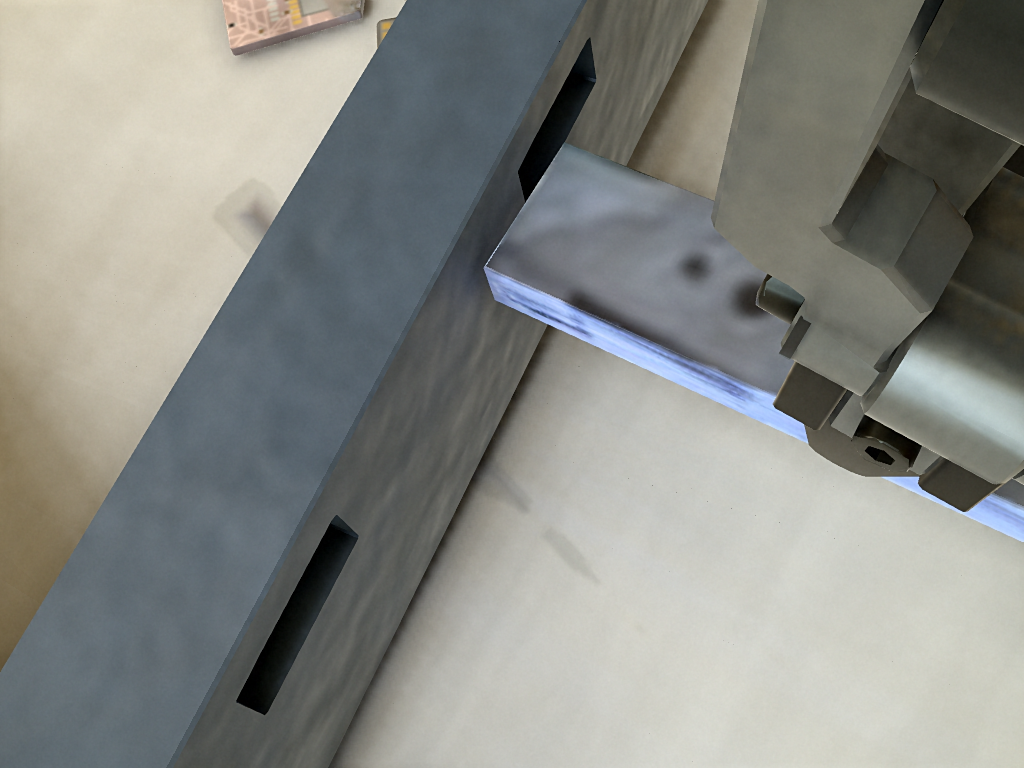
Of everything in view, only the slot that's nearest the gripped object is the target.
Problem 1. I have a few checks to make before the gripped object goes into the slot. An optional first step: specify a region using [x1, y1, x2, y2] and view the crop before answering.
[250, 0, 870, 620]
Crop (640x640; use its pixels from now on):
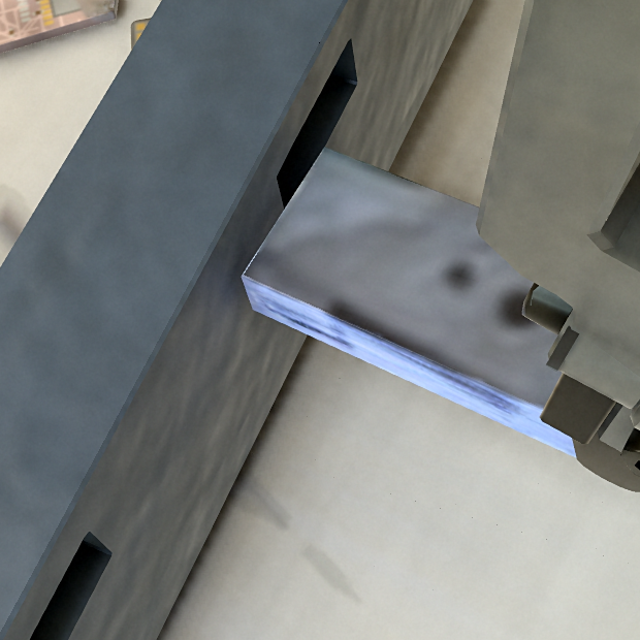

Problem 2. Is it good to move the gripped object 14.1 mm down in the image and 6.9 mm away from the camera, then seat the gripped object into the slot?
No. That move goes the wrong way. Tilt the gripped object's tail end 2.9° up in the image and 5.9° away from the camera, pivoting on its leading end. Shift the gripped object 14.1 mm up in the image and 6.9 mm away from the camera. Then guide it straight in.

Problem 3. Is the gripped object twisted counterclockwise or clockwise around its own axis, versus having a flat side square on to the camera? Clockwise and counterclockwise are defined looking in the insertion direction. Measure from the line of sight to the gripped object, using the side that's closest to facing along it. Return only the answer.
Clockwise

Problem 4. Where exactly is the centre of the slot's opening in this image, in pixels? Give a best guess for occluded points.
x=319, y=127

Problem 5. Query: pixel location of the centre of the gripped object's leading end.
x=287, y=226

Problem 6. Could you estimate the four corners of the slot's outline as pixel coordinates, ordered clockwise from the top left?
x=351, y=33, x=357, y=83, x=286, y=220, x=276, y=175

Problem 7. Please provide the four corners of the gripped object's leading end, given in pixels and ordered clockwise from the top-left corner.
x=324, y=143, x=333, y=183, x=249, y=309, x=236, y=273

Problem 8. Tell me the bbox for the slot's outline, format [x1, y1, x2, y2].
[276, 33, 357, 220]

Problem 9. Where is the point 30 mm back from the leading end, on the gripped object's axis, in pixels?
x=487, y=305

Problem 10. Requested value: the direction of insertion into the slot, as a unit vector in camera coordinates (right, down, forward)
[-0.90, -0.34, 0.29]

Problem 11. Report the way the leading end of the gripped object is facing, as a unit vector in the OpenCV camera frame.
[-0.84, -0.39, 0.38]

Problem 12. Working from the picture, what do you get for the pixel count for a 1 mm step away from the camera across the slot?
2.3

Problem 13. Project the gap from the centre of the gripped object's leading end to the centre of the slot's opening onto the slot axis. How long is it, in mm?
2.2 mm

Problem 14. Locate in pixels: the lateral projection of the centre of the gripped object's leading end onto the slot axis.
x=333, y=131

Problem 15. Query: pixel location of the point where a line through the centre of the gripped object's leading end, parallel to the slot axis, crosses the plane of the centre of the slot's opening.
x=272, y=221
